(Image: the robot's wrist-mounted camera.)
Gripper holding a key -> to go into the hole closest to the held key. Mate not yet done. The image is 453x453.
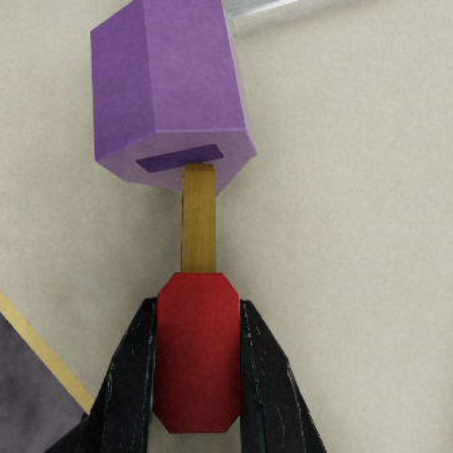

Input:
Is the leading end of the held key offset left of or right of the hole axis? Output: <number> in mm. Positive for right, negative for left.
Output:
5

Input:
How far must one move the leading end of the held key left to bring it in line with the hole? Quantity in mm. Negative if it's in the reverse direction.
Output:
5

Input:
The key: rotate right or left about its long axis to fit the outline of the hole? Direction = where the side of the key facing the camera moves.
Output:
Left
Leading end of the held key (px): (199, 164)
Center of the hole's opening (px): (180, 159)
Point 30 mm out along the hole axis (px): (194, 273)
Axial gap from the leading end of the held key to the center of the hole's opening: 2 mm
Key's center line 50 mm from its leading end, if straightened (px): (228, 372)
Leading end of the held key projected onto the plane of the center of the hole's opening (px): (197, 156)
